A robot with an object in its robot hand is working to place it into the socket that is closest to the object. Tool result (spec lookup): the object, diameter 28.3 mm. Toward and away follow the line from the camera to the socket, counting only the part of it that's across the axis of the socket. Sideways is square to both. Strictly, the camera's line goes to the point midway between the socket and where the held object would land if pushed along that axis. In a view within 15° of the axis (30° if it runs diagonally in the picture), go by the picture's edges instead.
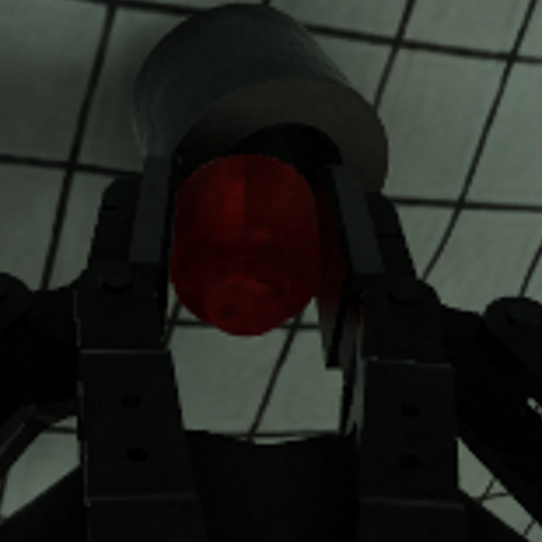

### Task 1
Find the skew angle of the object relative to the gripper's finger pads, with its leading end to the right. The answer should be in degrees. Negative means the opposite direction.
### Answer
0
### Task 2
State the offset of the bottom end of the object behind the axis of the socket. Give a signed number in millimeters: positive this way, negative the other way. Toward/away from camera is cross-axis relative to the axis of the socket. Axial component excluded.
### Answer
-5.3
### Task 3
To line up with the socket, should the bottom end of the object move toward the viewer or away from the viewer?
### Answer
Away
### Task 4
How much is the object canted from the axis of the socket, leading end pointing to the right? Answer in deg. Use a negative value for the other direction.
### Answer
14
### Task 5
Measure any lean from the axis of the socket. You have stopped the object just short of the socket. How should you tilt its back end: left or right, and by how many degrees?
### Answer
Right, 14°
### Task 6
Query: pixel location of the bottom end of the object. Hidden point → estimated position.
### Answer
(244, 209)
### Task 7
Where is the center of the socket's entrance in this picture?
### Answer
(279, 183)
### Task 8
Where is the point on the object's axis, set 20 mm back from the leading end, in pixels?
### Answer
(246, 274)
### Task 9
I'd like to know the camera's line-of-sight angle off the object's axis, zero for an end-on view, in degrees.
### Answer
37
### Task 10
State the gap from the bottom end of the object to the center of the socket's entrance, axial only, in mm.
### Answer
9.9
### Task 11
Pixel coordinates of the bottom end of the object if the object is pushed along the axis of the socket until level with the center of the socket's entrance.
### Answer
(232, 184)
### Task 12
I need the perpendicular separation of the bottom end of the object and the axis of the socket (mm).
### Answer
10.3
